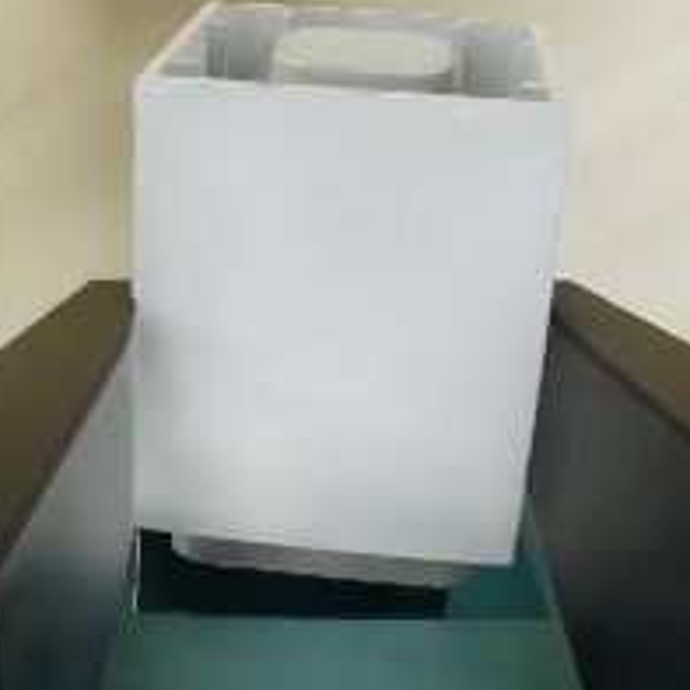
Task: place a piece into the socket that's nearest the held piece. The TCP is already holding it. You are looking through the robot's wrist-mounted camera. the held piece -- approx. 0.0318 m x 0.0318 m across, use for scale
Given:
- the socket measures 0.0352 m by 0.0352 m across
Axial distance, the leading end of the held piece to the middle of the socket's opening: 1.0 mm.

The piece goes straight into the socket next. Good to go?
No. Roll the piece 10.7° counterclockwise, as seen from its tail end. Then push it straight in.
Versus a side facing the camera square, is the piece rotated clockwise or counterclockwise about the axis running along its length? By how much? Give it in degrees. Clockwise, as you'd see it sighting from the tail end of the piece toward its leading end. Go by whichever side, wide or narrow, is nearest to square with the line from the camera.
2.8° clockwise
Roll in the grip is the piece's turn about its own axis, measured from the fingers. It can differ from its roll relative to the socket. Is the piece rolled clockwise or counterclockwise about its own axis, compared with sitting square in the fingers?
Clockwise
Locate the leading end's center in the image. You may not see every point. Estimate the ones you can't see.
(332, 500)
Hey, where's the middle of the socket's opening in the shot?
(328, 507)
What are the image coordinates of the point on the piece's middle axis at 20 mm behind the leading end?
(348, 305)
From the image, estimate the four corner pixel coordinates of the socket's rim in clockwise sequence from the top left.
(146, 411), (476, 422), (551, 618), (133, 612)
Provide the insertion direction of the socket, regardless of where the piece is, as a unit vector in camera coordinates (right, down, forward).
[-0.04, 0.96, 0.27]
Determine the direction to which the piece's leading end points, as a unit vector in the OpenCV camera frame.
[-0.02, 0.97, 0.26]
